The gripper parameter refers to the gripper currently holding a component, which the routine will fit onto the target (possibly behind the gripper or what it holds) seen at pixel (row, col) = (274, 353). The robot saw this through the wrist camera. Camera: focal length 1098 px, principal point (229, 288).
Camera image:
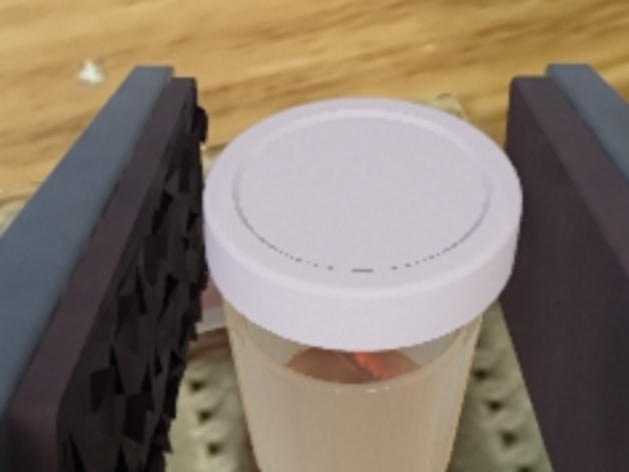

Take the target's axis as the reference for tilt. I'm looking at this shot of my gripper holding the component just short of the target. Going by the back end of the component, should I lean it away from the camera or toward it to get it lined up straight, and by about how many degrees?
Toward the camera, 14.0°
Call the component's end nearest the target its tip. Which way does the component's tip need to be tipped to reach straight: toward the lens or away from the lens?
Away from the lens, by 14.0°.
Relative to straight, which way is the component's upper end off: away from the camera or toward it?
Its upper end is off away from the camera.
